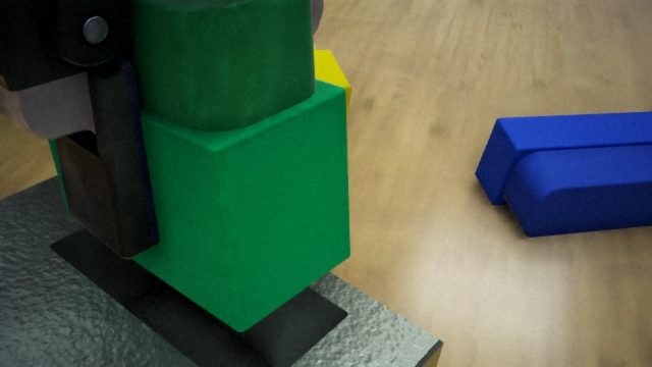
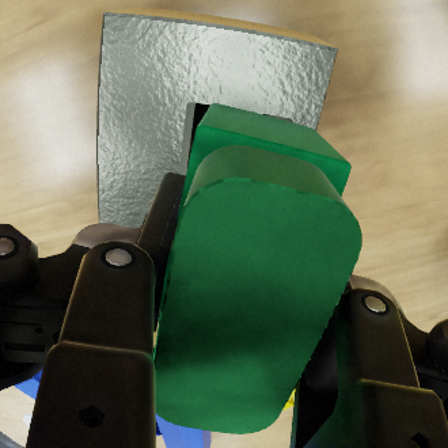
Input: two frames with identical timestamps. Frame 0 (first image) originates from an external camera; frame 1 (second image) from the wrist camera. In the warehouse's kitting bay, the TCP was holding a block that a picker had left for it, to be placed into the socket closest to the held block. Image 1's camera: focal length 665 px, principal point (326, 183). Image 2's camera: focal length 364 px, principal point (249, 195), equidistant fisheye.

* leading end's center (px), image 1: (201, 234)
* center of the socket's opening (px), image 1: (194, 279)
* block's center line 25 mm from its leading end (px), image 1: (185, 134)
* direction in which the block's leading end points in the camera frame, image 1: [0.04, 0.86, 0.50]
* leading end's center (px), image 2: (237, 212)
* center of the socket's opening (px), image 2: (224, 200)
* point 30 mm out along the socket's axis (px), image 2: (221, 258)
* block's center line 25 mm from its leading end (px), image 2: (237, 252)
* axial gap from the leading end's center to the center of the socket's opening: 9.6 mm
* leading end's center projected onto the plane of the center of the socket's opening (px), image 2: (237, 197)
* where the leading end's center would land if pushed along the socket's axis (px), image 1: (201, 265)

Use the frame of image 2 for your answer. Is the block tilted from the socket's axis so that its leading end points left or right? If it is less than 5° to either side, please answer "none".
none

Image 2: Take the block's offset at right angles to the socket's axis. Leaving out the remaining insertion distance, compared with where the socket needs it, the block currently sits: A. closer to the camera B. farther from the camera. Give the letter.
A

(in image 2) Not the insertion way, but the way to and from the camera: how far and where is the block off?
1.7 mm too close to the camera

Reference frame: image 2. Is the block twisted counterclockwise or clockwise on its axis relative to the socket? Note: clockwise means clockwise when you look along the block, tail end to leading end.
clockwise

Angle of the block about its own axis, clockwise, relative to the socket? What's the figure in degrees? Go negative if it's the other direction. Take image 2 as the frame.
4.4

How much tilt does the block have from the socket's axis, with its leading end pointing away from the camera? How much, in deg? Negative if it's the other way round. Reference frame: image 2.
9.4

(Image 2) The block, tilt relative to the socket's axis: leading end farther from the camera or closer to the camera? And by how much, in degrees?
9.4° farther

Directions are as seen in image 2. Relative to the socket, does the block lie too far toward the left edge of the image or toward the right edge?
It lies too far toward the right edge.

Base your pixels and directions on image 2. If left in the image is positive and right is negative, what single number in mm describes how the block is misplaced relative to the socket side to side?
-4.4 mm

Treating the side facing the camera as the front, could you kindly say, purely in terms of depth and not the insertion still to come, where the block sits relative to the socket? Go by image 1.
Behind it

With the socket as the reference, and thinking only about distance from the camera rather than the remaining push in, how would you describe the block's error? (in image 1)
Further from the camera than the target

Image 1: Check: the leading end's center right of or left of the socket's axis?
right
